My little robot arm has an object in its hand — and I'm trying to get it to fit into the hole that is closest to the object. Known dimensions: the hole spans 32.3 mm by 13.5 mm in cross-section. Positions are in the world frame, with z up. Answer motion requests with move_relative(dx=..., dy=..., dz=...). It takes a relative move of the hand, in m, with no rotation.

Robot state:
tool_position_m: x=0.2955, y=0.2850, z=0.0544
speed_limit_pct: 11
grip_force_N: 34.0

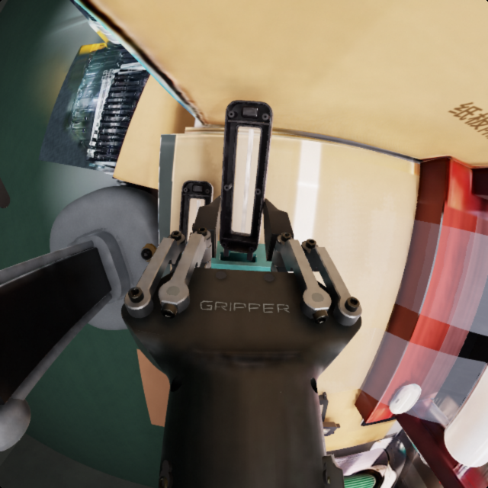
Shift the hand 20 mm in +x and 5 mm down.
move_relative(dx=0.0200, dy=0.0000, dz=-0.0050)
